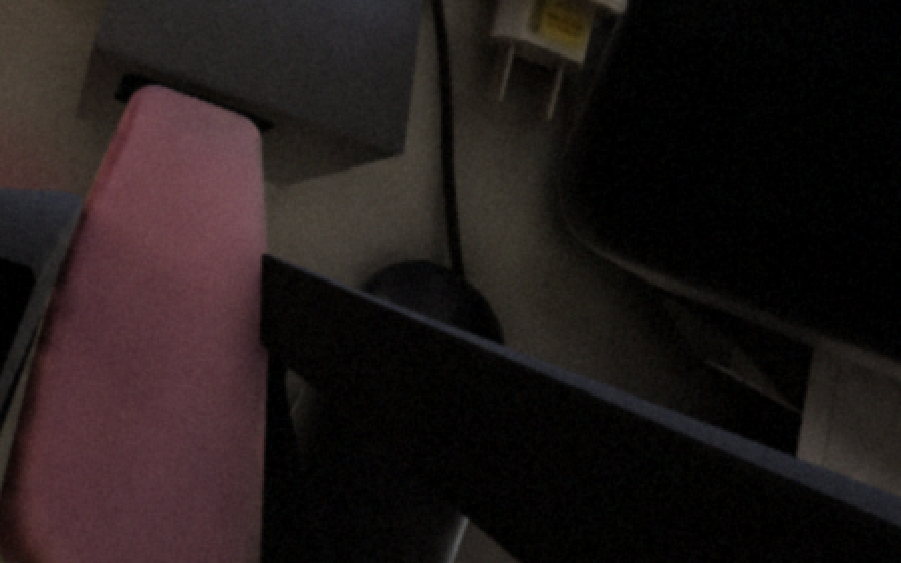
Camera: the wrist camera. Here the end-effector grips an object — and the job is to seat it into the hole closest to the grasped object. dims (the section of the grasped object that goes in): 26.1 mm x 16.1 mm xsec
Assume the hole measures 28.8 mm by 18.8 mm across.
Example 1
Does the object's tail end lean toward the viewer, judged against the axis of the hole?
yes
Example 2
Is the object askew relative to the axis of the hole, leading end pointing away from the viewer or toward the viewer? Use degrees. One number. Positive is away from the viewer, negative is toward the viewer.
+25
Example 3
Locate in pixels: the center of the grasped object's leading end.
[185, 123]
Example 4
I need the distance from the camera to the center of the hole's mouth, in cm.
10.3 cm
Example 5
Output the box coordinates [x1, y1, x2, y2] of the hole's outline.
[112, 70, 280, 143]
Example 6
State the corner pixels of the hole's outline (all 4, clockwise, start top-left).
[125, 70], [280, 124], [243, 143], [112, 98]
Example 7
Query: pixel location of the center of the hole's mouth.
[190, 110]
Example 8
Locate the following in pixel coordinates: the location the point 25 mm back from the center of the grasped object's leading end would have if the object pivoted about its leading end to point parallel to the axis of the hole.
[144, 270]
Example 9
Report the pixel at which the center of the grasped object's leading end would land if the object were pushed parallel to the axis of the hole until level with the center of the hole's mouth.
[193, 98]
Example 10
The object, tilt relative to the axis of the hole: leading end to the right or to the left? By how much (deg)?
left, 5 degrees
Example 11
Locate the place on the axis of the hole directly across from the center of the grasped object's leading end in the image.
[183, 134]
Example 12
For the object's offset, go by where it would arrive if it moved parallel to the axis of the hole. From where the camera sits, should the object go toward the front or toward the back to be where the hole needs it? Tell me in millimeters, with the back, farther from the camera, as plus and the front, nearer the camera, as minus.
+7.3 mm
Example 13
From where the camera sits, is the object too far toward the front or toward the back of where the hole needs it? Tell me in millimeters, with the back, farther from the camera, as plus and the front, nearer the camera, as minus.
-7.3 mm
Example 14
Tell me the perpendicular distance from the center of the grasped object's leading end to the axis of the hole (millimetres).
7.3 mm
